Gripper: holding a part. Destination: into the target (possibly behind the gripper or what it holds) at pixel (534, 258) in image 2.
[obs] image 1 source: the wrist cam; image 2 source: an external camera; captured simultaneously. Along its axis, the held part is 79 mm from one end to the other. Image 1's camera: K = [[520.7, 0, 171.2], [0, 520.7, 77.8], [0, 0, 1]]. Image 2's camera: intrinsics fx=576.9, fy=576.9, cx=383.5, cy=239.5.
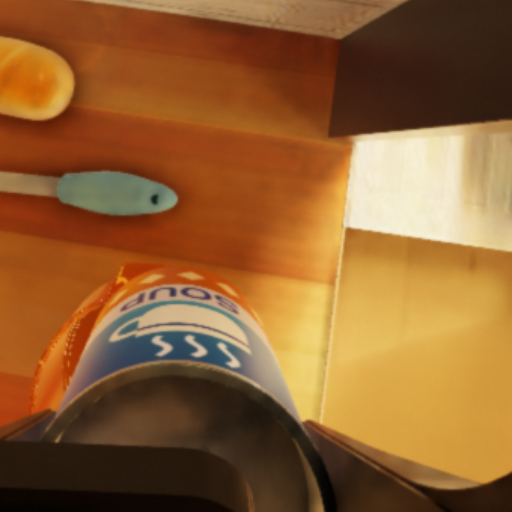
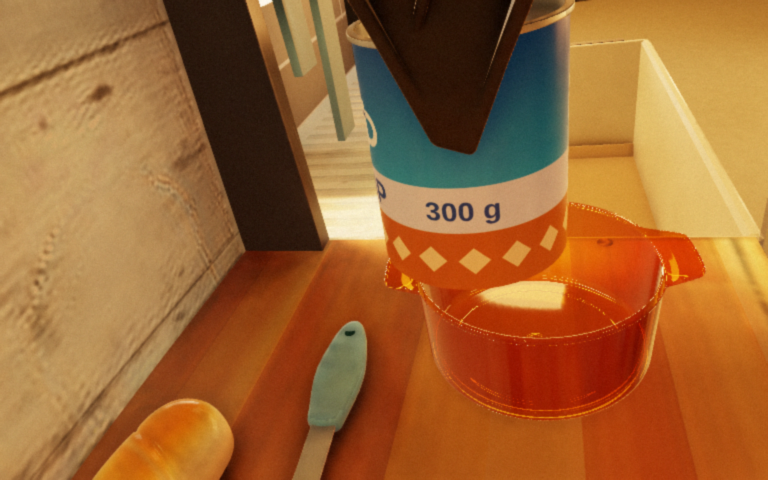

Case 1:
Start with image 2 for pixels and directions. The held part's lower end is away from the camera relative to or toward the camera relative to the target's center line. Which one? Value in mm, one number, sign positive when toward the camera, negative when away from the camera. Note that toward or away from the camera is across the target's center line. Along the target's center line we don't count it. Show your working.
Image 2: leading end at [474, 237], target at [534, 258]
Image 1: leading end at [179, 359], target at [144, 412]
Let g be the gap along the axis, d the offset away from image 2's camera, and s the offset to the right in image 2
s ≈ -20.6 mm
In image 2 it looks 7.8 mm out along the axis: 0.82 g + 0.57 d + 0.03 s = 7.8
In image 1 it looks 9.1 mm across the axis (right is positive): 0.99 d + 0.11 s = 9.1
Solving: g = 2.3 mm, d = 11.5 mm
Answer: -11.5
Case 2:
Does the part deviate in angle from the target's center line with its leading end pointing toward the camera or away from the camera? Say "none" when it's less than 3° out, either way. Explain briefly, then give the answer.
If it were straight, the part would be seen about 58° from end-on
It's seen about 59° from end-on
Its back end leans 59 - 58 = 1° away from the camera, so its leading end points toward the camera
Answer: none
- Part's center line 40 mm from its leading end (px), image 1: [178, 423]
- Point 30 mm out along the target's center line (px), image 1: [134, 467]
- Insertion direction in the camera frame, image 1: [0.04, 0.08, 1.00]
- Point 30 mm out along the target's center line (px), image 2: [532, 181]
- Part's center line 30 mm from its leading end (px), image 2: [468, 163]
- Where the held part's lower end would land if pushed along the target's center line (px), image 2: [474, 243]
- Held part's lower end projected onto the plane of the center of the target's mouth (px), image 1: [179, 355]
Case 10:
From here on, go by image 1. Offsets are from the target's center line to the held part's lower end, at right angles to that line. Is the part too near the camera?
Yes
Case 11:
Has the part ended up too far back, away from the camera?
No
